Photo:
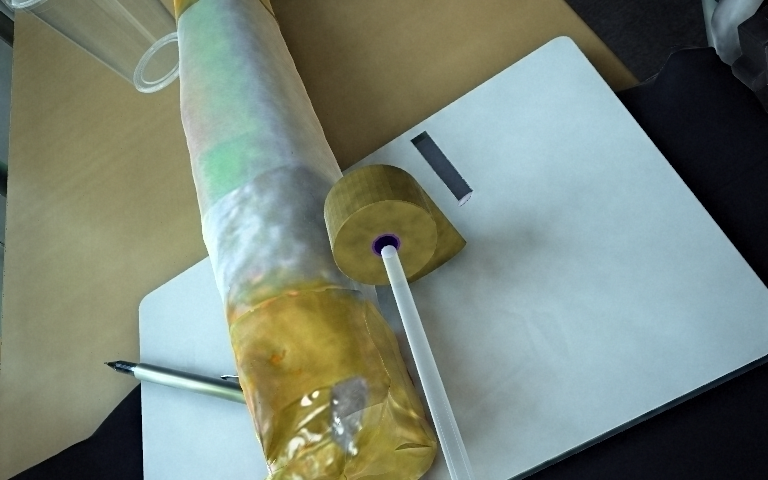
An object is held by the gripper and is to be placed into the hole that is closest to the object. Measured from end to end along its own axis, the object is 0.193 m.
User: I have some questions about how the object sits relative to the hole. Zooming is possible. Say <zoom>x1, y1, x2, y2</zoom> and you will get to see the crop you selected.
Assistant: <zoom>310, 210, 430, 330</zoom>
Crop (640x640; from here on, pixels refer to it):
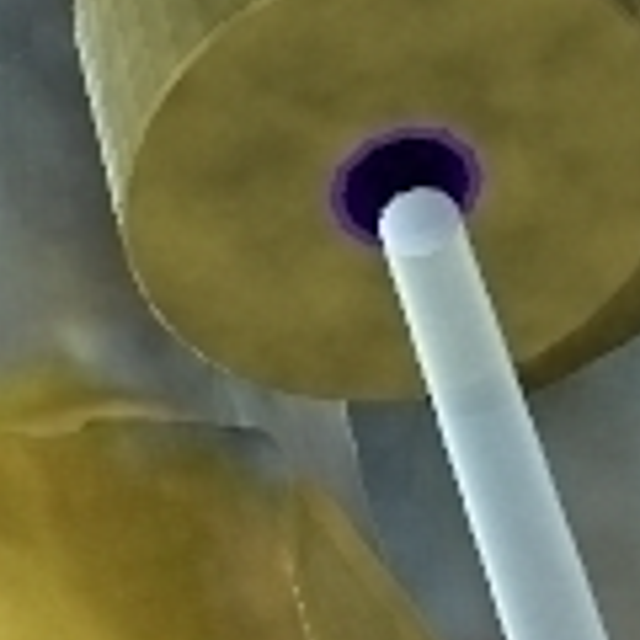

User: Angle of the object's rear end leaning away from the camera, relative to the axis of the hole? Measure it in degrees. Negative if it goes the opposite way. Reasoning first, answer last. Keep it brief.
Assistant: Leading end at x=419, y=223
30 mm back along its center line: x=499, y=464
If it were straight, that would be at x=511, y=504
The difference has a component of 39.9 px toward the camera
At about 10.82 px/mm, that's 39.9 / 10.82 = 3.7 mm
Its rear end leans asin(3.7 / 30) = 7° that way, so its leading end points away from the camera
=> -7

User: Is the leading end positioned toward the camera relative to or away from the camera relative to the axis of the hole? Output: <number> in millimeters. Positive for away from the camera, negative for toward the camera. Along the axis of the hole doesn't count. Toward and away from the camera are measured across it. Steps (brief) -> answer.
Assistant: Leading end at x=419, y=223, hole at x=406, y=188
Gap along the axis ≈ 8.4 mm
Pushed straight in, it lands at x=396, y=152
Its miss has a component of 37.4 px toward the camera
Scale that way ≈ 10.35 px/mm
Offset = 37.4 / 10.35 = 3.6 mm
=> -3.6

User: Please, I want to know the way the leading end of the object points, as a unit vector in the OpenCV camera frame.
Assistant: [-0.17, -0.51, 0.84]

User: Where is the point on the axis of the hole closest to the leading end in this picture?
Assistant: x=429, y=259
